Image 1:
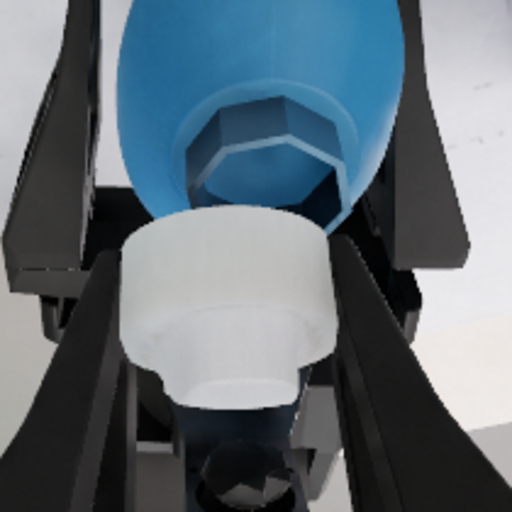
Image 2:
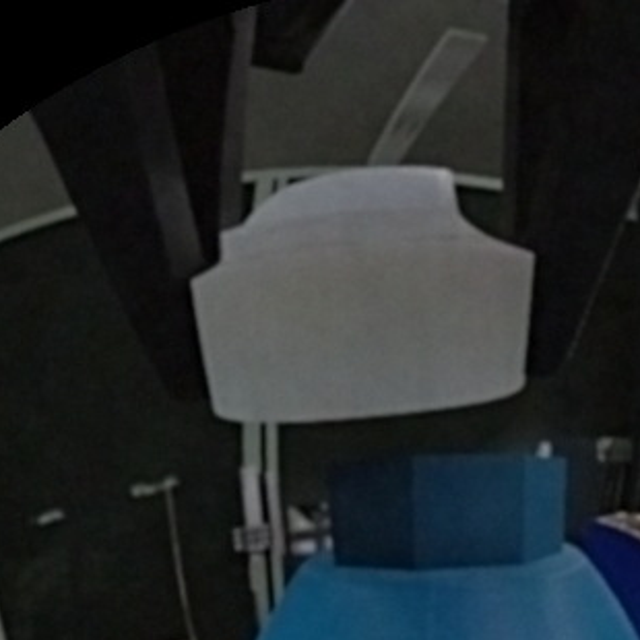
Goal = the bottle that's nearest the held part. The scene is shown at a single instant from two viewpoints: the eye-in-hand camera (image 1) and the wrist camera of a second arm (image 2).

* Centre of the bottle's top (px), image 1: (269, 201)
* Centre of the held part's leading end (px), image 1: (225, 255)
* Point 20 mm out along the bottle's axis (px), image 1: (280, 296)
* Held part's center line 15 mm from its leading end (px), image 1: (230, 351)
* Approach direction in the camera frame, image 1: [0.00, -0.62, 0.79]
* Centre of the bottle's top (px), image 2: (440, 456)
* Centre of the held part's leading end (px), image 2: (368, 380)
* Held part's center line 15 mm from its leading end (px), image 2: (363, 245)
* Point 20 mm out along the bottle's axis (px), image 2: (439, 288)
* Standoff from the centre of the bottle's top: 8.8 mm
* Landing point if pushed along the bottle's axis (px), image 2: (370, 460)
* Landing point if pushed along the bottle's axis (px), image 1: (223, 215)
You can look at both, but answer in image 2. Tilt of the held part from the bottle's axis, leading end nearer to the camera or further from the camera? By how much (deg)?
Further, 20 degrees
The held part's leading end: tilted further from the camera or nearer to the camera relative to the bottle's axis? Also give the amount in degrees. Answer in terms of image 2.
Further, 20 degrees
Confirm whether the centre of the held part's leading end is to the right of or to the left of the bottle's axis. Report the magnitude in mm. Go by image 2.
Left, 7.4 mm
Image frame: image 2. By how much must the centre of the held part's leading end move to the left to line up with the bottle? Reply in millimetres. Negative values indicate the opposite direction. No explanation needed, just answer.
-7.4
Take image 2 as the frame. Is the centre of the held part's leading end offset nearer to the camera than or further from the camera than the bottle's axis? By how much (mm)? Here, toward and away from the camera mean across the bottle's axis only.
Nearer, 2.3 mm
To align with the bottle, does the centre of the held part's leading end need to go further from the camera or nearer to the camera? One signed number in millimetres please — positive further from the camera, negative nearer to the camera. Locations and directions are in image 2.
2.3
